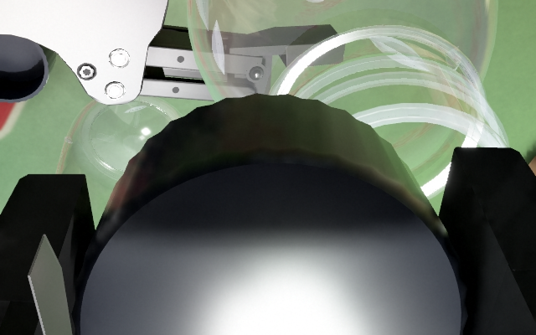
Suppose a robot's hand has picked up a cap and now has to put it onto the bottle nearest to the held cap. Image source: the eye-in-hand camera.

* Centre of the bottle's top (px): [397, 213]
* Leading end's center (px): [266, 247]
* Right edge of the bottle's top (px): [521, 191]
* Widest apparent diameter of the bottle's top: 247 px
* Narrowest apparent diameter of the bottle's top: 182 px
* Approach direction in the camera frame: [-0.04, -0.60, 0.80]
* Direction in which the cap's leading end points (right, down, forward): [-0.04, -0.39, 0.92]
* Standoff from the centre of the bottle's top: 8 mm
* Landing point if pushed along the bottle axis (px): [264, 208]
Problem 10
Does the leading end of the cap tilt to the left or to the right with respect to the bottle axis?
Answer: Left
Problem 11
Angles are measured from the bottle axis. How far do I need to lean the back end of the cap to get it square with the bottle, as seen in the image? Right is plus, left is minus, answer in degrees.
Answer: -2°
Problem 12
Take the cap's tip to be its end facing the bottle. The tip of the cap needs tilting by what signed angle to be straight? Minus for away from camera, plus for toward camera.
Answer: +13°
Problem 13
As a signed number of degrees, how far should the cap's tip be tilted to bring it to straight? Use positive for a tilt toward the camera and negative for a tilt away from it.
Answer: +13°
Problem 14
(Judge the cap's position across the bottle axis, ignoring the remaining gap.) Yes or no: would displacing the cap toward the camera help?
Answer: No
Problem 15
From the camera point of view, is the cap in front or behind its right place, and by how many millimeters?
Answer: In front, 5 mm
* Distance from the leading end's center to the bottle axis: 18 mm
